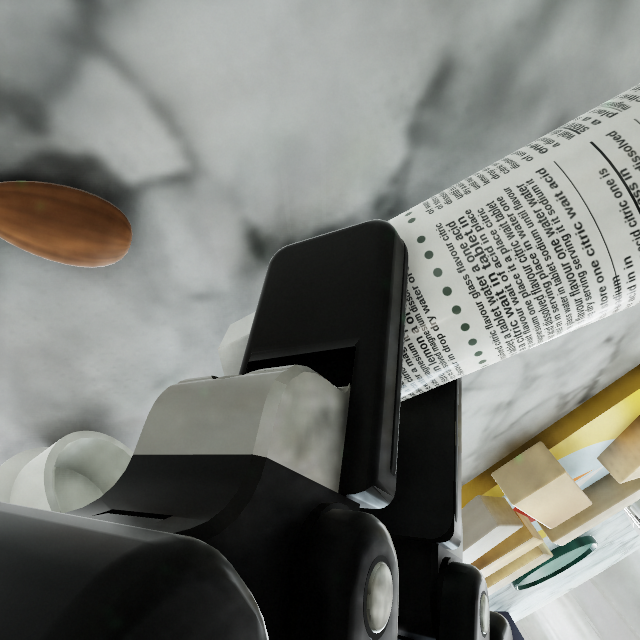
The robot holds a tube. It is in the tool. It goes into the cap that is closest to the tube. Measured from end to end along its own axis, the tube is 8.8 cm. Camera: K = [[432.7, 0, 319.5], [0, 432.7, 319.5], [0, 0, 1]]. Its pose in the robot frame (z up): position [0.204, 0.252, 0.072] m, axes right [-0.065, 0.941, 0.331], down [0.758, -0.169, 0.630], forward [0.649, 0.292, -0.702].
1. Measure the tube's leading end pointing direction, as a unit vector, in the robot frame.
[0.56, -0.80, -0.21]
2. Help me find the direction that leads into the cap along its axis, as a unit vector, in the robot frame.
[0.57, -0.82, 0.04]
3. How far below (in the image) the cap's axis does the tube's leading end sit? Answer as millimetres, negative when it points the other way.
0.2
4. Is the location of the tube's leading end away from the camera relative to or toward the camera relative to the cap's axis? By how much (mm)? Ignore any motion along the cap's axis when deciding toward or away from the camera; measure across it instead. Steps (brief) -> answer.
Leading end at (257,380), cap at (108,490)
Gap along the axis ≈ 39.8 mm
Pushed straight in, it lands at (104,494)
Its miss has a component of 5.6 px toward the camera
Scale that way ≈ 3.6 px/mm
Offset = 5.6 / 3.6 = 1.6 mm
Final answer: 1.6 mm toward
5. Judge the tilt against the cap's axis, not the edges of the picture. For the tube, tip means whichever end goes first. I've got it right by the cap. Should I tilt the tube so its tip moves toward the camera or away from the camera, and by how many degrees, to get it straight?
Tip toward the camera, 10°
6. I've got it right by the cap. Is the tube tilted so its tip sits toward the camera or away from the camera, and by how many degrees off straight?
Tip away from the camera, 10°
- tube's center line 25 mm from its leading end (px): (373,325)
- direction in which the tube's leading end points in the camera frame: [-0.86, 0.43, 0.28]
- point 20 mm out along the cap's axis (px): (182,435)
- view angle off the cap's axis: 52°
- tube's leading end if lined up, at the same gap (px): (258,378)
